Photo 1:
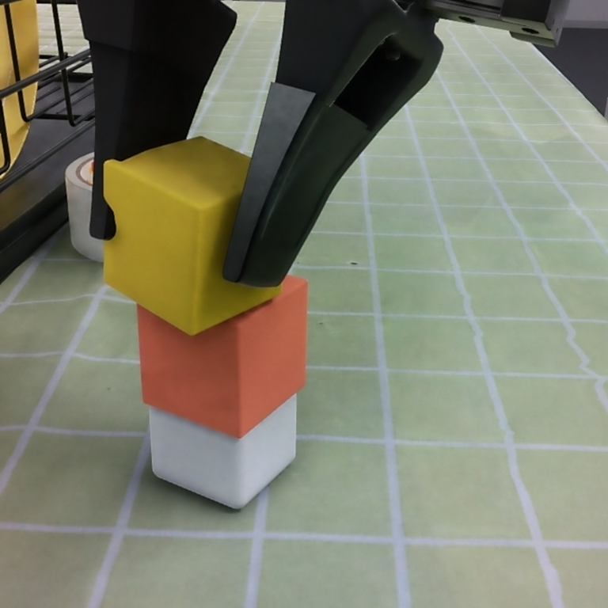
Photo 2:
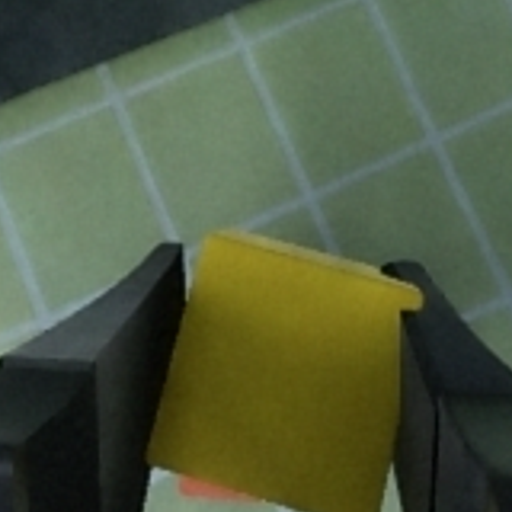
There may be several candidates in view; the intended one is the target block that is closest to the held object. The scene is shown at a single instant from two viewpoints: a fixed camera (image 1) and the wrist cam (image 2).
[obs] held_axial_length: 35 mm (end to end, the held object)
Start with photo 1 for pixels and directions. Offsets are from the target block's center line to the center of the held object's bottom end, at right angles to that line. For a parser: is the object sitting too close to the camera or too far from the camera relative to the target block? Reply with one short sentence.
It is too close to the camera.
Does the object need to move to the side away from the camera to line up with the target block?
Yes
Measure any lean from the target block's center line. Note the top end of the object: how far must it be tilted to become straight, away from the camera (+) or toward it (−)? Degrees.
5.2°
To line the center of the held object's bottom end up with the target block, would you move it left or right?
right
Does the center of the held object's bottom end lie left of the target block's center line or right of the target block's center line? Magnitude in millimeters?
8.3 mm left
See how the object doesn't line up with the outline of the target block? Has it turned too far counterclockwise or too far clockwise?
clockwise
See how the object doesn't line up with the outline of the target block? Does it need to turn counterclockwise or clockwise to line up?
counterclockwise
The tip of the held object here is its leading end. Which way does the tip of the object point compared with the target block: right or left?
Left
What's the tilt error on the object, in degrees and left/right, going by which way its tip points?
4.6° left
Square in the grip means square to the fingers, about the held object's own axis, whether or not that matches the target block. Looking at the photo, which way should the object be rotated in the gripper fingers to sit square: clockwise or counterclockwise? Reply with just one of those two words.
counterclockwise
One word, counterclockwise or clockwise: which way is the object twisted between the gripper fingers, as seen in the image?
clockwise
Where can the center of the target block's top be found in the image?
[223, 285]
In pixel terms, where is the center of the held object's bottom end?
[193, 289]
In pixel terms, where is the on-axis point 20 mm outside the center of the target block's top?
[222, 218]
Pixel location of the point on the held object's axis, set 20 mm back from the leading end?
[197, 222]
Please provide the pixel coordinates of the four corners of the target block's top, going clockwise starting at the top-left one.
[133, 293], [211, 252], [310, 278], [238, 325]
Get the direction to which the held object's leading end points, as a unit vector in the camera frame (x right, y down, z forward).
[-0.11, 0.86, 0.50]
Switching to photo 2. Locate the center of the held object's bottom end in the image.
[291, 339]
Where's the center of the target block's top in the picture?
[279, 403]
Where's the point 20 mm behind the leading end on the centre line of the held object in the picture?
[289, 358]
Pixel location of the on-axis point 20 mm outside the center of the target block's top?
[288, 437]
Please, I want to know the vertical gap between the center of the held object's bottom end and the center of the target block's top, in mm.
3.2
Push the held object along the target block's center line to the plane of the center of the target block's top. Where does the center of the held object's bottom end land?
[290, 335]
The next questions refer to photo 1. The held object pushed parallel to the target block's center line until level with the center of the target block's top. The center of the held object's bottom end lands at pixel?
[193, 300]
